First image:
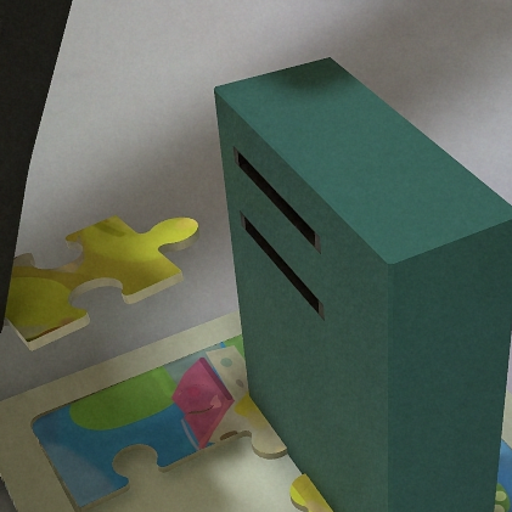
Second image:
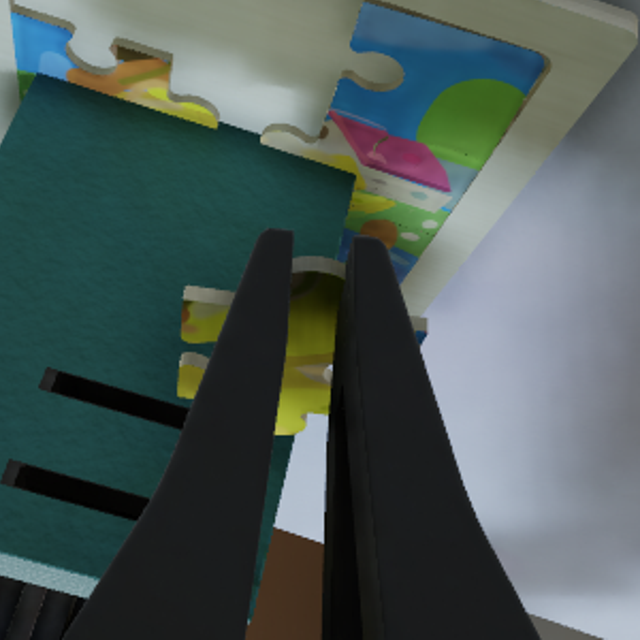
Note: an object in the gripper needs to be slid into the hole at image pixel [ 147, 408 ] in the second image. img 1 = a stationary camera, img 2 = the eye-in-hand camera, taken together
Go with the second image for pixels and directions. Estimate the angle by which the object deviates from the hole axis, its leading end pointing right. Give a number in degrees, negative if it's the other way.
6
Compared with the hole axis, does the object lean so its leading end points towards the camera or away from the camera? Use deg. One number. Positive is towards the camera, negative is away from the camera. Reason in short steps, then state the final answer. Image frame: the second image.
Leading end at (271,428)
30 mm back along its center line: (297,344)
If it were straight, that would be at (316,361)
The difference has a component of 9.1 px away from the camera
At about 7.32 px/mm, that's 9.1 / 7.32 = 1.2 mm
Its tail end leans asin(1.2 / 30) = 2° that way, so its leading end points towards the camera
Final answer: 2
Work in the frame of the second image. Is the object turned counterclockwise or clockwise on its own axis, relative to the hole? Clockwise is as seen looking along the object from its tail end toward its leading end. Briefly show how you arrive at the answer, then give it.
Across its leading end, its midline runs from (249,425) to (294,431)
Matched to the hole, that would run from (250,423) to (293,434)
So it's rolled about 8° counterclockwise
Final answer: counterclockwise
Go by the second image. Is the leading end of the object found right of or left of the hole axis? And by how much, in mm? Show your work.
Leading end at (271,428), hole at (147,408)
Gap along the axis ≈ 8.6 mm
Pushed straight in, it lands at (261,443)
Its miss has a component of 118.6 px right
Scale that way ≈ 6.2 px/mm
Offset = 118.6 / 6.2 = 19.1 mm
Final answer: right, 19.1 mm
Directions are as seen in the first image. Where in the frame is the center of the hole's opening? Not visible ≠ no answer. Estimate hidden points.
(280,262)
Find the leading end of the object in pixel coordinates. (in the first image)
(196,224)
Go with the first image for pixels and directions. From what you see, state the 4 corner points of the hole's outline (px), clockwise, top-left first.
(244,215), (318,300), (319,314), (245,229)
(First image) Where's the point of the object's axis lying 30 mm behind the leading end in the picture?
(51,288)
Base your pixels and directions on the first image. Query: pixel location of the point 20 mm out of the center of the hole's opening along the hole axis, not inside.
(180,298)
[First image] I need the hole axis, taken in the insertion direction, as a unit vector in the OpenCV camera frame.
[0.82, -0.32, 0.48]
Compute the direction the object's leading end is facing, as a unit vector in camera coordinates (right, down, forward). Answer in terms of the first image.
[0.76, -0.41, 0.50]
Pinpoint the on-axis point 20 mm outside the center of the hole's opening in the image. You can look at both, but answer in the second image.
(157,365)
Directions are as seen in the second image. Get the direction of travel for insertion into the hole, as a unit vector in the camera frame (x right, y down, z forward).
[-0.23, 0.48, 0.84]
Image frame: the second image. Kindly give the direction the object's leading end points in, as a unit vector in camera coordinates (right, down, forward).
[-0.15, 0.55, 0.82]
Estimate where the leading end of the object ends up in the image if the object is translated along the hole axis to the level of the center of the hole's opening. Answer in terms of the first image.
(236,211)
